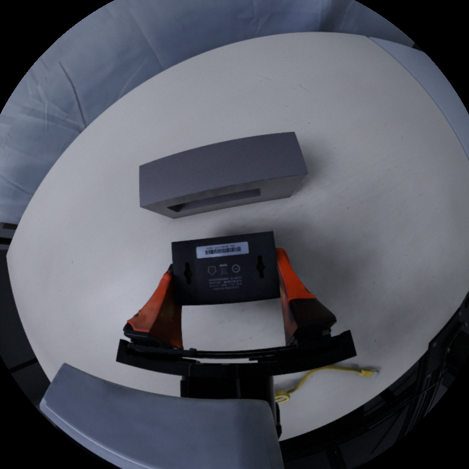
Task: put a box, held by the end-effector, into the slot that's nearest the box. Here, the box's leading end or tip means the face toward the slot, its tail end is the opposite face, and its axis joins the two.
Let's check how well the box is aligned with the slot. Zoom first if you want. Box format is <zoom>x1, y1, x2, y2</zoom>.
<zoom>130, 130, 320, 320</zoom>
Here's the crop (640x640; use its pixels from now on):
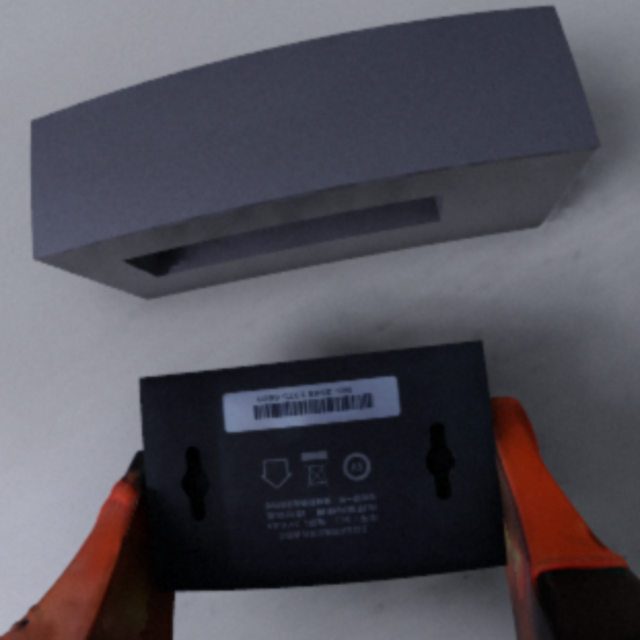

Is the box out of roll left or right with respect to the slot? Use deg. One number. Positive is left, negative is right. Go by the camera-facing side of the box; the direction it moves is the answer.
-3

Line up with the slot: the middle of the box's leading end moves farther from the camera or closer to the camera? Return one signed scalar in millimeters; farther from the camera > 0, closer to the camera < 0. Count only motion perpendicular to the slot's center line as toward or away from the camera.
3

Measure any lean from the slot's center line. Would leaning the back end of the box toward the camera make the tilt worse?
Yes

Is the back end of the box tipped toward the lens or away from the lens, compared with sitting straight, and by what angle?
Toward the lens, 5°

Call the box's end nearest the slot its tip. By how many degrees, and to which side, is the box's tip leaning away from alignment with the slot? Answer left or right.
4 degrees, right

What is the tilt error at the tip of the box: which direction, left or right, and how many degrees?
Right, 4°
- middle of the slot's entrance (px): (284, 237)
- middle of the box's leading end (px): (311, 366)
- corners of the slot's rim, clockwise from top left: (121, 260), (444, 194), (440, 221), (157, 277)
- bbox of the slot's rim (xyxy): [121, 194, 444, 277]
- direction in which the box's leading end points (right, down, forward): [-0.10, -0.98, 0.17]
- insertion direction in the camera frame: [-0.16, -0.98, 0.08]
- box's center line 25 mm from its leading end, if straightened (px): (327, 466)
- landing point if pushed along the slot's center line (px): (290, 233)
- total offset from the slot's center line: 3 mm
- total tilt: 6°
